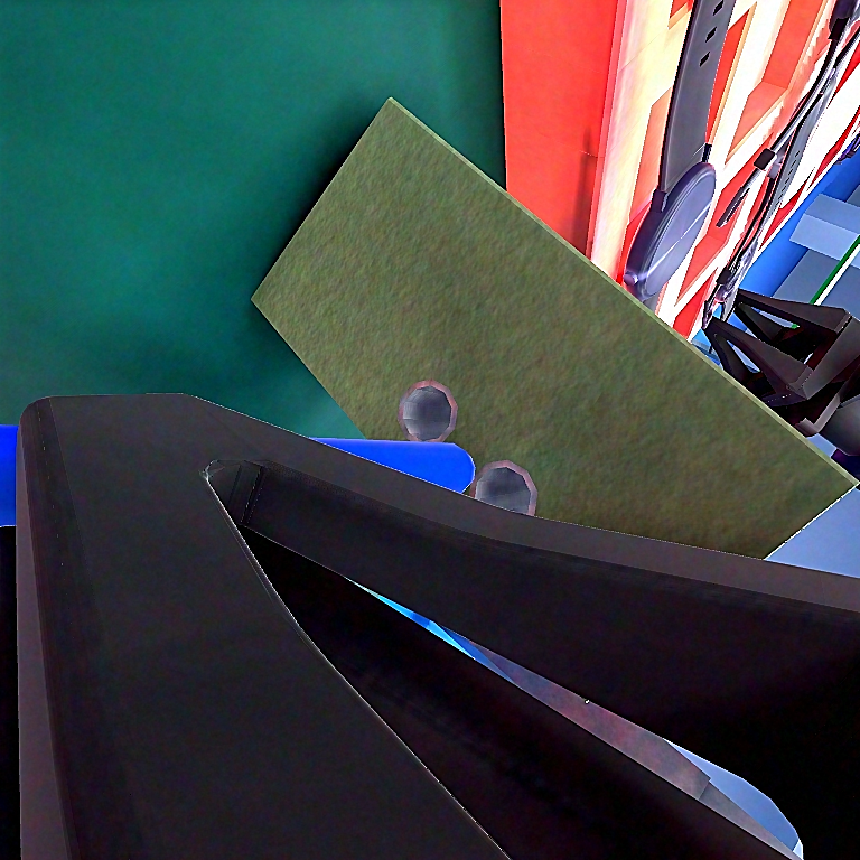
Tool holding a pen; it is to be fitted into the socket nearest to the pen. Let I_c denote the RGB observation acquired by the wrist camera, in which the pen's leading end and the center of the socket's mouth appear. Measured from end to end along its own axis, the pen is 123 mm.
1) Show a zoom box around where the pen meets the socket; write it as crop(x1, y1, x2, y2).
crop(370, 350, 590, 570)
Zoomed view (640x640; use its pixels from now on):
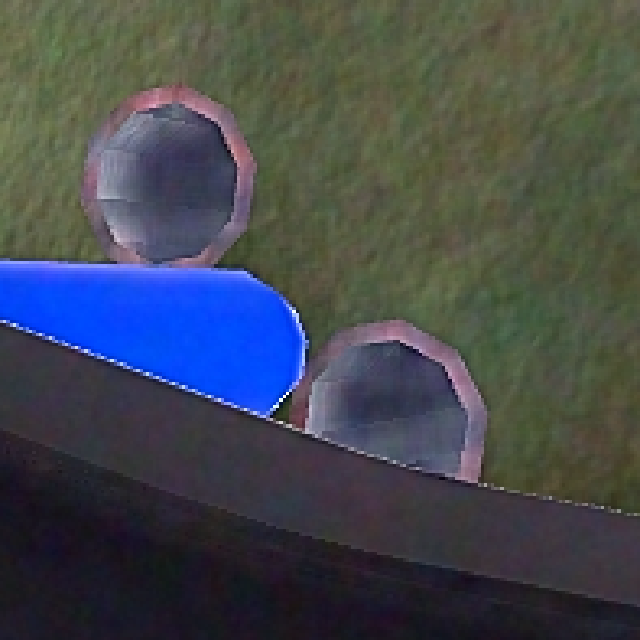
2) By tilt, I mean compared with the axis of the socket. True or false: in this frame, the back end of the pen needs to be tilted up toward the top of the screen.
False
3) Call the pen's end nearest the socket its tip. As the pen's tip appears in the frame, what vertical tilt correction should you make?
Tip tilted up
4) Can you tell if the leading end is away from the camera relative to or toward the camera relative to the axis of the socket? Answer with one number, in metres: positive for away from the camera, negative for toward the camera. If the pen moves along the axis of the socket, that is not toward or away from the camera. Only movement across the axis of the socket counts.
0.0025
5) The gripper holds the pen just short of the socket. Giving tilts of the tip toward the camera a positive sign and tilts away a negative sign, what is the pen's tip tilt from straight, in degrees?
+15°
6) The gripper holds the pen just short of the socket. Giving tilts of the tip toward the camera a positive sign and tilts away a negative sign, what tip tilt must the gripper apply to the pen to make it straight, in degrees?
-15°
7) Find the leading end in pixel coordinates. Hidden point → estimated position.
(264, 349)
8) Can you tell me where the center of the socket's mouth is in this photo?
(384, 426)
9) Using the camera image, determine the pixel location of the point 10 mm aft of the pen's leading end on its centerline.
(126, 351)
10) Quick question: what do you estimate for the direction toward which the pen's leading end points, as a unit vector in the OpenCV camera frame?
[0.67, 0.04, 0.74]
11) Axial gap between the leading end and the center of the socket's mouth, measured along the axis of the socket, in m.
0.0090 m
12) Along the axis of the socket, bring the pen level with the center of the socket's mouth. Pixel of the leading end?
(331, 344)
